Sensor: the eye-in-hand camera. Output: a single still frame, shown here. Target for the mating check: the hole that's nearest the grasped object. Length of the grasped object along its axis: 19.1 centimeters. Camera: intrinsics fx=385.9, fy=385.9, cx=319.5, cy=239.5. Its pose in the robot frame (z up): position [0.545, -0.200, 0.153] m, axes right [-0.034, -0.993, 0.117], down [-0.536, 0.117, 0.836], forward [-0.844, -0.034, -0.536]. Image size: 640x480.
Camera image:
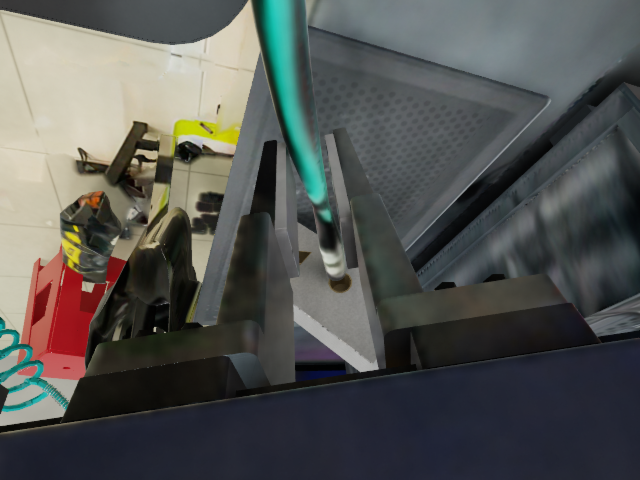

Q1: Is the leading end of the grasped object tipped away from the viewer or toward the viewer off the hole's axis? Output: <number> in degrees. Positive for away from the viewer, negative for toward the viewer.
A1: +2
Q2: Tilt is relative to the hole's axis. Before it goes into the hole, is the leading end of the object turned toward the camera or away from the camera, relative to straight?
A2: away
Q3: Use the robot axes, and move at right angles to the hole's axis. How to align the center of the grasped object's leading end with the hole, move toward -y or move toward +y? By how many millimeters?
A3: 2 mm -y
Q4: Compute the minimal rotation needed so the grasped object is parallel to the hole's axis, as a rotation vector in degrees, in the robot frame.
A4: [0, 2, -1]
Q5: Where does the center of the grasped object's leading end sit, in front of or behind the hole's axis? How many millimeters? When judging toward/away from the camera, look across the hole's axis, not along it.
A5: 3 mm behind
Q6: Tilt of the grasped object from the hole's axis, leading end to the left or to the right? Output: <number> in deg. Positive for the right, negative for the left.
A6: +1
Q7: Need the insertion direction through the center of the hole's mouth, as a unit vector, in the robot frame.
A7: [-1.00, -0.05, 0.00]
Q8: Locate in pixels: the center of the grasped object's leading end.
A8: x=336, y=272
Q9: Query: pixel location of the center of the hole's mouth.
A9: x=340, y=282
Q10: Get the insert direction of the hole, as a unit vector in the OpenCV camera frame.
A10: [0.08, 0.53, 0.84]
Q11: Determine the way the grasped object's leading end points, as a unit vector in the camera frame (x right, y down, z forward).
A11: [0.10, 0.50, 0.86]
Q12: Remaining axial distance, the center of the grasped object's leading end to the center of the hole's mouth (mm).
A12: 6 mm
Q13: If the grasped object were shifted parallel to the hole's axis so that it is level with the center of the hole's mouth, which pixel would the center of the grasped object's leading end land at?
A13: x=336, y=276
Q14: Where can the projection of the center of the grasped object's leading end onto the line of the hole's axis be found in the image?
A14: x=339, y=277
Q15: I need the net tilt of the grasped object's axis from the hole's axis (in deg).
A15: 2
